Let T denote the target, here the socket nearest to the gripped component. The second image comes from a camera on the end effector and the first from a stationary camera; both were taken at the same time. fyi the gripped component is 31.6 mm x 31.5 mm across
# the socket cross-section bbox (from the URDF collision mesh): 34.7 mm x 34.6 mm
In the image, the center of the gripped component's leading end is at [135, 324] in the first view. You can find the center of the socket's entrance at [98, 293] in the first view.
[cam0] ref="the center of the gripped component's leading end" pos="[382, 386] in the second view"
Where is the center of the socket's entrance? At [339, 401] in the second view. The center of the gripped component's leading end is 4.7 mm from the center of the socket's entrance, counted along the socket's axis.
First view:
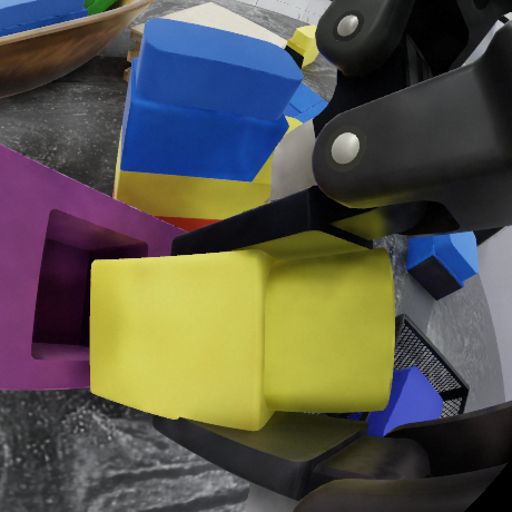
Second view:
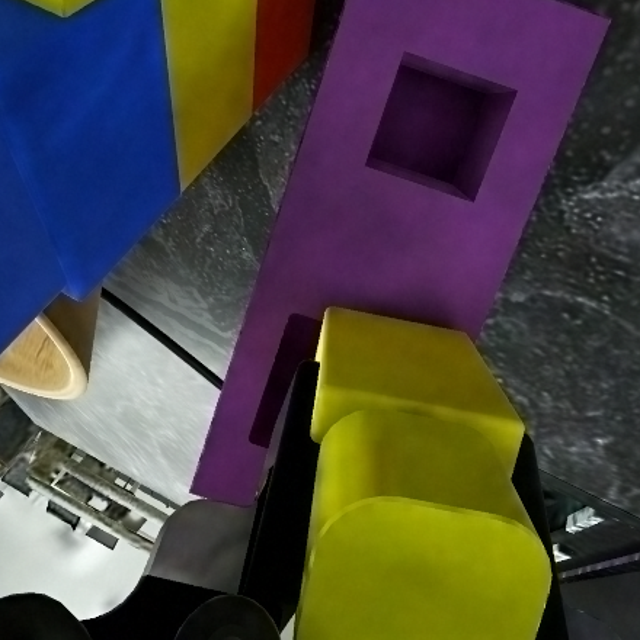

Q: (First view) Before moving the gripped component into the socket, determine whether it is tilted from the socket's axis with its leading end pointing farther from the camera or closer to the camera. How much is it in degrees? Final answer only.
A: 3° closer
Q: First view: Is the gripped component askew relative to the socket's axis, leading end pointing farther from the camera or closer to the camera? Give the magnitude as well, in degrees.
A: 3° closer
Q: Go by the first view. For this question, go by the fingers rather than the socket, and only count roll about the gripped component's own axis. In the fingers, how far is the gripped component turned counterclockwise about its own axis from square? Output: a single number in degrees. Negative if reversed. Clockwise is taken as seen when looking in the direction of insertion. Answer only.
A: 9
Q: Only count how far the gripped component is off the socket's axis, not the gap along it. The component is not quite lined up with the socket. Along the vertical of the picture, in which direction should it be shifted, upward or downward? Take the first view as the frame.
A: Upward
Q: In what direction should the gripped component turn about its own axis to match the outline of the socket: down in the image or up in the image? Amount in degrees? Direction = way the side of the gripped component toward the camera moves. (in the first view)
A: 7° up
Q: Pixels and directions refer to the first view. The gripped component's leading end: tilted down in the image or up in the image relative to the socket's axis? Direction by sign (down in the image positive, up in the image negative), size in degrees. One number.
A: -1
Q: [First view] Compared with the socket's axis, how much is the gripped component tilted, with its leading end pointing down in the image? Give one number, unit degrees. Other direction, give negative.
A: -1
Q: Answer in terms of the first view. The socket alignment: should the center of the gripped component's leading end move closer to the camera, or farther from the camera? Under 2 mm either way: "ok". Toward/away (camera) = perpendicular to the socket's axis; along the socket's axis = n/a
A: closer
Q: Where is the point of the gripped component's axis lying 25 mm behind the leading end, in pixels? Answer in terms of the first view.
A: [226, 331]
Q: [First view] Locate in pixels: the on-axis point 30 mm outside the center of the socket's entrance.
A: [203, 292]
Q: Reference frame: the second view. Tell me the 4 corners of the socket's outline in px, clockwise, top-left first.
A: [290, 311], [436, 358], [385, 485], [246, 442]
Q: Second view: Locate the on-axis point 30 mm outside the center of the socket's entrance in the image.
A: [332, 489]
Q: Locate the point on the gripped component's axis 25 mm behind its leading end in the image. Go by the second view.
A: [393, 451]
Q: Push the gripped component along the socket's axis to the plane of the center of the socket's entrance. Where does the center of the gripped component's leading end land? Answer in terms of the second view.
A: [381, 375]
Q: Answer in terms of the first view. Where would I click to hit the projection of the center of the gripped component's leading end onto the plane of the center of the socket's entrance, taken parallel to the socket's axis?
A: [123, 323]
